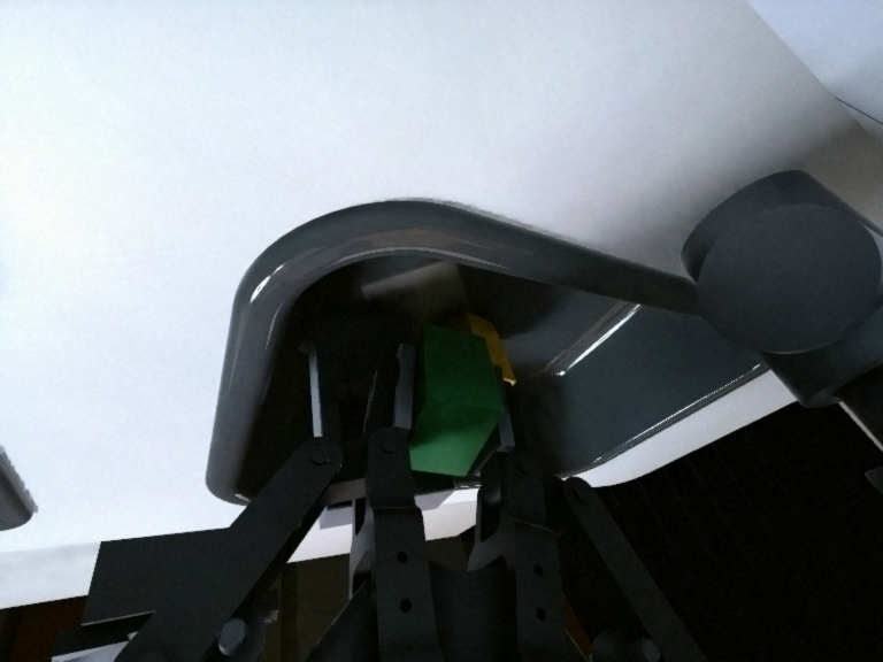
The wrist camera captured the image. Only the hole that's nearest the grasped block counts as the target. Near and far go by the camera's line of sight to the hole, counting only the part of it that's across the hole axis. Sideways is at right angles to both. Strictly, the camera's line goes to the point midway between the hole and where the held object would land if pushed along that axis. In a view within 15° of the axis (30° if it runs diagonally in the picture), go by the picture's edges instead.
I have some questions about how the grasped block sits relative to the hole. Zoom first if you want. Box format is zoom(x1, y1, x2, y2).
zoom(270, 320, 530, 580)
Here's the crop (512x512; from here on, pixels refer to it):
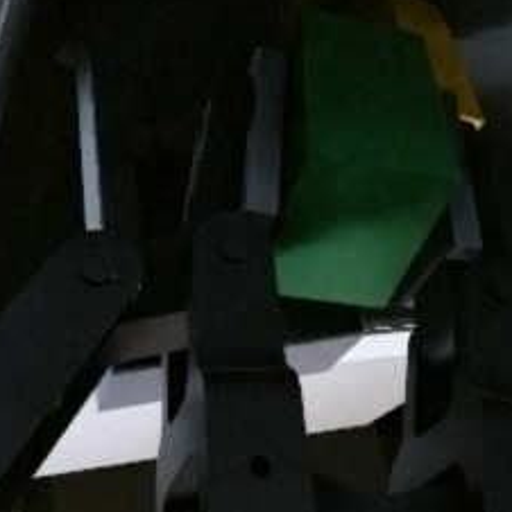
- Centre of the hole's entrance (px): (210, 208)
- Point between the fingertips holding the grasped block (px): (342, 123)
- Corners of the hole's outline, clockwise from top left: (130, 125), (259, 120), (297, 297), (150, 317)
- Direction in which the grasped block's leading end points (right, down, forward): [-0.32, 0.77, 0.56]
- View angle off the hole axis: 29°
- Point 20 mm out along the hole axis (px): (232, 159)
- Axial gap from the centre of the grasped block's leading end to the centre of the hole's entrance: 8 mm
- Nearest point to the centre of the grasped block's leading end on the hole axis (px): (219, 189)
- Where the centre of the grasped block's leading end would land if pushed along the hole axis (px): (300, 233)
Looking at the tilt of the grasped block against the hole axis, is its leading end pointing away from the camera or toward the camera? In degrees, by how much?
11° toward
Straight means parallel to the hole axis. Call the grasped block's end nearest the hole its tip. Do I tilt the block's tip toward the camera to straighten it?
No.
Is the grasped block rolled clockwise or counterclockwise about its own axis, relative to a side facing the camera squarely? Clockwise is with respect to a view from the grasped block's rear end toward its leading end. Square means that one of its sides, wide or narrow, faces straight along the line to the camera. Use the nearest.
Counterclockwise
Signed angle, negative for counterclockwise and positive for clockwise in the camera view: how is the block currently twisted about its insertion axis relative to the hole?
14°
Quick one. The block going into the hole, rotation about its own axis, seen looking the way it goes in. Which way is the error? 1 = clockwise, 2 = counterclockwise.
1
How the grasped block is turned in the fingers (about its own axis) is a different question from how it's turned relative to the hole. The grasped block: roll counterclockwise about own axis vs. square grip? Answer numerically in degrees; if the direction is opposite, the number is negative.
1
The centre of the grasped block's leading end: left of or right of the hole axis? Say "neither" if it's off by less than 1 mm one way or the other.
Right
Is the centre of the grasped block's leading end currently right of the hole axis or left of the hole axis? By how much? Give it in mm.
19 mm right
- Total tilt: 12°
